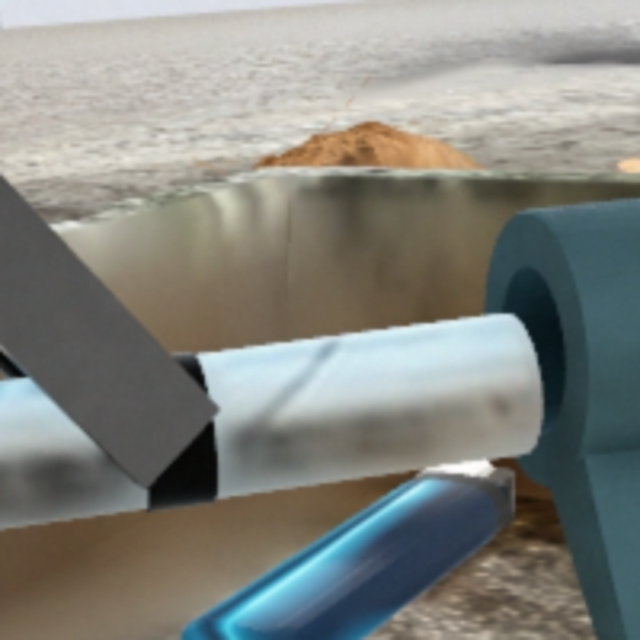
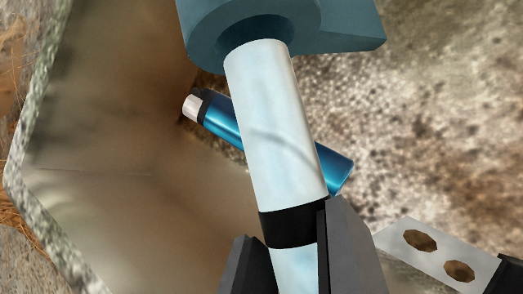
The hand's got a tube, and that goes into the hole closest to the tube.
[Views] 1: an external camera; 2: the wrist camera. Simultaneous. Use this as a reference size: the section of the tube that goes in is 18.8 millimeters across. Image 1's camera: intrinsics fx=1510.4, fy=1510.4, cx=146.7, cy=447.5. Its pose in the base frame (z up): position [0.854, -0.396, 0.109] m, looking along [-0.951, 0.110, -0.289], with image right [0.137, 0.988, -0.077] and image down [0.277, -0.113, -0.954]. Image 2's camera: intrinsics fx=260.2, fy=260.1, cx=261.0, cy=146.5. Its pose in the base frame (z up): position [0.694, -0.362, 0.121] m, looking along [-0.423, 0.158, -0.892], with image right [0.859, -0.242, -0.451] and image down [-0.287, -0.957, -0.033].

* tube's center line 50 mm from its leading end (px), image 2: (302, 231)
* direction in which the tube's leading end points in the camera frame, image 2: [-0.25, -0.96, 0.12]
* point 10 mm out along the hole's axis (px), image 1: (457, 358)
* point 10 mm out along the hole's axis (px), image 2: (264, 77)
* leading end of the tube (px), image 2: (255, 57)
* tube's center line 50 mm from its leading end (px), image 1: (144, 437)
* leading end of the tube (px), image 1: (517, 383)
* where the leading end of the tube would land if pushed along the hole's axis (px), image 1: (523, 382)

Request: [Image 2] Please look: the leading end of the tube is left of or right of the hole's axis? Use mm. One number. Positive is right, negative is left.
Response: -1

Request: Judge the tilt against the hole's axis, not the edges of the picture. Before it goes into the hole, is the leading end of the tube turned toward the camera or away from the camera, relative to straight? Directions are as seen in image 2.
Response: toward
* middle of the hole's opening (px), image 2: (255, 42)
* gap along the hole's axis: 1 mm
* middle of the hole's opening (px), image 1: (532, 350)
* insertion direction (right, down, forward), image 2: [-0.24, -0.96, 0.16]

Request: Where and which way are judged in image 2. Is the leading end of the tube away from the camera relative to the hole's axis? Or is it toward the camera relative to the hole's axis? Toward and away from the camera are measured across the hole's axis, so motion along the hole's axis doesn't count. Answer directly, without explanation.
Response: away

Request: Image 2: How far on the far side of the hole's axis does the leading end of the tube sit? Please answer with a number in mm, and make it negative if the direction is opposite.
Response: 6
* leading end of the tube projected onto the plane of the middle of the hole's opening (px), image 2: (254, 54)

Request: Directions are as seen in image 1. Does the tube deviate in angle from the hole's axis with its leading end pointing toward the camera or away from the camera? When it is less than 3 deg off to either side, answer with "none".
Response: none
